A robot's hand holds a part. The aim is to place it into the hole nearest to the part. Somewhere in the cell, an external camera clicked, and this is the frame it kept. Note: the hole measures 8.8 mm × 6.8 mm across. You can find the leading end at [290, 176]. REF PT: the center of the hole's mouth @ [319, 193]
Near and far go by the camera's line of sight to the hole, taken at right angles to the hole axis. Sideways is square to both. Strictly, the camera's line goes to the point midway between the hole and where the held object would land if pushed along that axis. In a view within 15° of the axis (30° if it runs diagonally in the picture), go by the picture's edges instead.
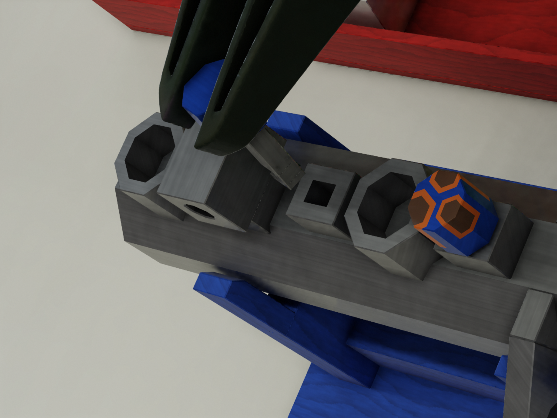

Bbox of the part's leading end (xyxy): [273, 161, 306, 190]
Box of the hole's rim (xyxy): [303, 179, 336, 207]
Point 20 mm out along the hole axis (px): [276, 161]
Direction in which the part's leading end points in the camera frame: [0.48, 0.52, 0.71]
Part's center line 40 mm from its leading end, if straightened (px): [196, 108]
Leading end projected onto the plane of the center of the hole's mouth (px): [323, 200]
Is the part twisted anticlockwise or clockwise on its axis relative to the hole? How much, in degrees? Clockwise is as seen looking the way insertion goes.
Clockwise, 17°
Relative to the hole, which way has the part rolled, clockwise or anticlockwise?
Clockwise
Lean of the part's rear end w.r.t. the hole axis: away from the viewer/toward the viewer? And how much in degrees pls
Toward, 1°
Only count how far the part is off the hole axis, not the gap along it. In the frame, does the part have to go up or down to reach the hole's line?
It has to go up in the frame.
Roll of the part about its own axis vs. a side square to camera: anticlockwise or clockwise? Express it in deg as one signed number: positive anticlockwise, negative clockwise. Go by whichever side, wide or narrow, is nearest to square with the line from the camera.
+9
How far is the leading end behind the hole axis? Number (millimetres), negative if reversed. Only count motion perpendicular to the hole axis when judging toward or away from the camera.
-2.6
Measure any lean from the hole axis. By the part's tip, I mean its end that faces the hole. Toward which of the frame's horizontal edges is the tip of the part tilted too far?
Toward the bottom edge
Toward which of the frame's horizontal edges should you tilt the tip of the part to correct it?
Toward the top edge
